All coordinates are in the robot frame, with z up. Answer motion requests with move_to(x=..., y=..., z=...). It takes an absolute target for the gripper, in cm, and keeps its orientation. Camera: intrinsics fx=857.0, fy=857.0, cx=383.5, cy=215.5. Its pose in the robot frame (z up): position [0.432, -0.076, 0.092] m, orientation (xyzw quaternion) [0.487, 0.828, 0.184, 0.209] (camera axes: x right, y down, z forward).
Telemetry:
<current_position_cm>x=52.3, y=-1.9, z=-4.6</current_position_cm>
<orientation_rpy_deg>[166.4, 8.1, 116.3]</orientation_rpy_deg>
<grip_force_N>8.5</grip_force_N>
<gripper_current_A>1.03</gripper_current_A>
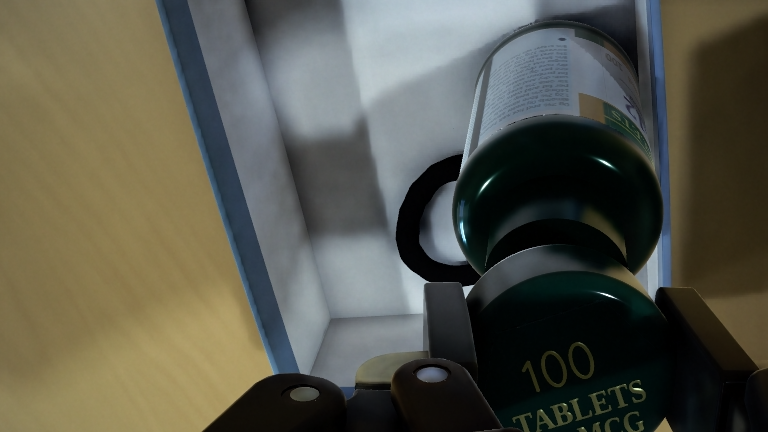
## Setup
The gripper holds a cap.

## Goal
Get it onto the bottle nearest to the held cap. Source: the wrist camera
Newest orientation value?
[166.4, 8.1, 116.3]
